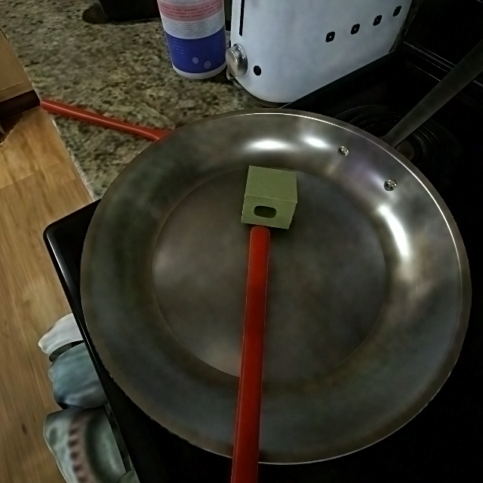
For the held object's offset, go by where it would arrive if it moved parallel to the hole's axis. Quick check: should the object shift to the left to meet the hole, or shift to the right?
It should shift to the right.
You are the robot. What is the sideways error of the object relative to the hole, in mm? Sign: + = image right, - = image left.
-3.1 mm
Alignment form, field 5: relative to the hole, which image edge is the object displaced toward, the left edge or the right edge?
Left edge
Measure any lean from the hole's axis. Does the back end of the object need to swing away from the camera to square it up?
No
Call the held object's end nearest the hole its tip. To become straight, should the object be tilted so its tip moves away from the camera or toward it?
It should be tilted so its tip moves away from the camera.
